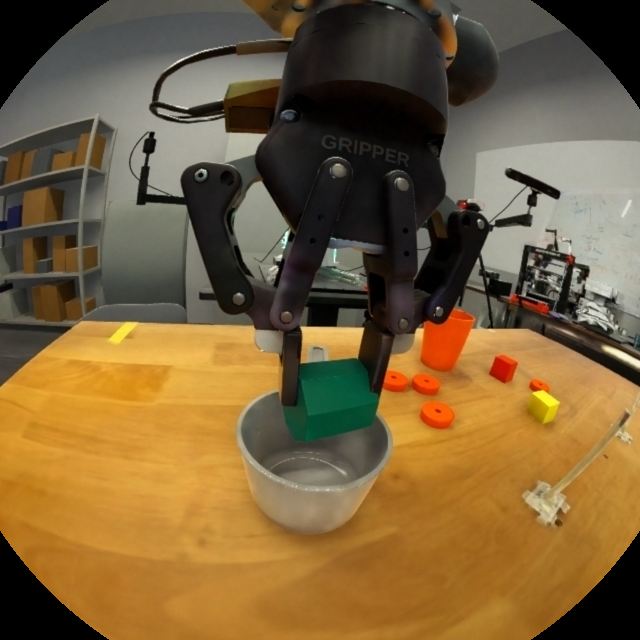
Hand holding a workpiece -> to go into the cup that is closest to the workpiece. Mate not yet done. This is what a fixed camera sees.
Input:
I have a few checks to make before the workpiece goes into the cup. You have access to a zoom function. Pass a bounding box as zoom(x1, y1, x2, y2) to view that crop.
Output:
zoom(170, 300, 470, 600)
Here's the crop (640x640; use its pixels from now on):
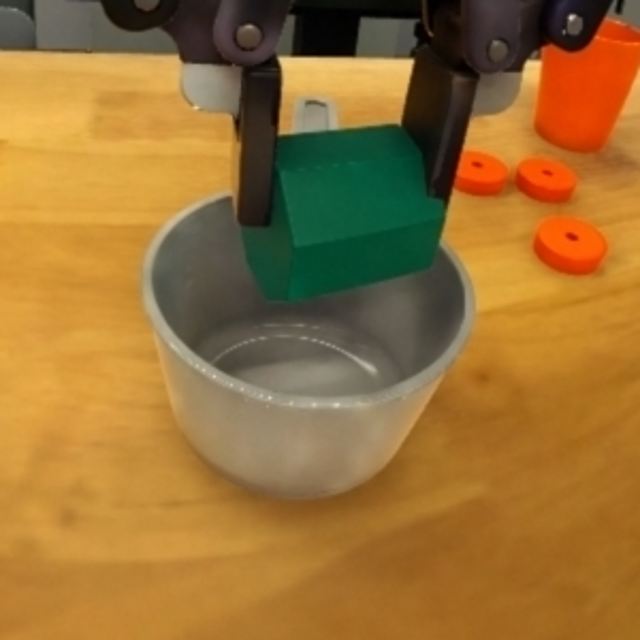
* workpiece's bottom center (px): (324, 269)
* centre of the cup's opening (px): (311, 271)
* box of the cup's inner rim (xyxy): [152, 188, 464, 395]
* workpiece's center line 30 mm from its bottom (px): (340, 171)
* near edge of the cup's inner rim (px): (289, 394)
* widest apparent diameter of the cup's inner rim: 315 px
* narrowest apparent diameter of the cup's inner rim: 204 px
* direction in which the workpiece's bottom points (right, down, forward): [-0.12, 0.95, 0.31]
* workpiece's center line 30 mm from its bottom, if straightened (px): (340, 171)
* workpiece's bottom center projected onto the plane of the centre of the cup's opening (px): (324, 272)
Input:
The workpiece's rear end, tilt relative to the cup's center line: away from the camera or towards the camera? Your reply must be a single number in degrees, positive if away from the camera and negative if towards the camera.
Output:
0
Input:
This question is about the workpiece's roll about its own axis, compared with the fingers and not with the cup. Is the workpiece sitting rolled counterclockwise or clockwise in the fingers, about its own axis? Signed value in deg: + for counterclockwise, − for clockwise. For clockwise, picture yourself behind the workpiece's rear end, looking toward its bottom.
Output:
13
